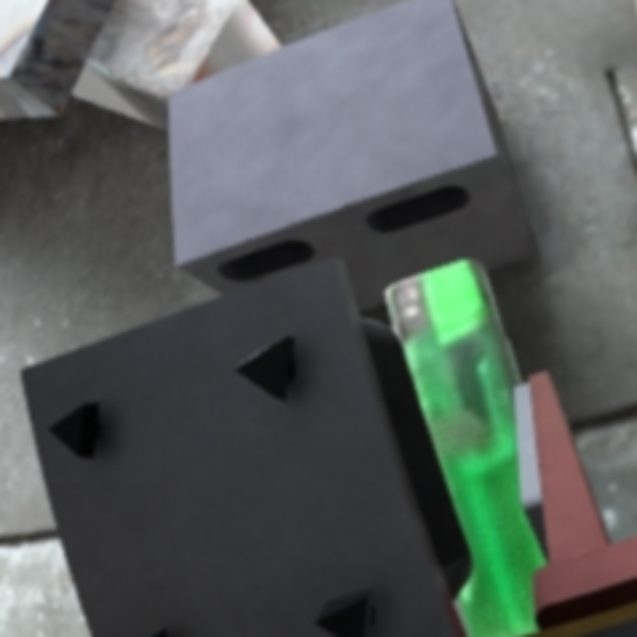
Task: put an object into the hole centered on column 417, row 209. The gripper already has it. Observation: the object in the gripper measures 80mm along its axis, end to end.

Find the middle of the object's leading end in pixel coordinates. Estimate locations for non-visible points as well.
(435,281)

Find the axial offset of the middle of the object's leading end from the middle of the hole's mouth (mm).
25 mm

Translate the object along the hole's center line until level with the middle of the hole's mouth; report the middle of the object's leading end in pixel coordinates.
(410,178)

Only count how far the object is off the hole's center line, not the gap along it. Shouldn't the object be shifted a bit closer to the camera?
No

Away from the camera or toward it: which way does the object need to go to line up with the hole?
away

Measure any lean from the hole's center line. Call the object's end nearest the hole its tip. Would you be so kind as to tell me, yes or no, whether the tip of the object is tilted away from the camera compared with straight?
Yes

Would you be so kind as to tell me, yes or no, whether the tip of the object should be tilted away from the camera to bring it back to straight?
No

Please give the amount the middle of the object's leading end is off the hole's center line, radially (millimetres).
16 mm

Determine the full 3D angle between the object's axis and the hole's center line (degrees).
5°
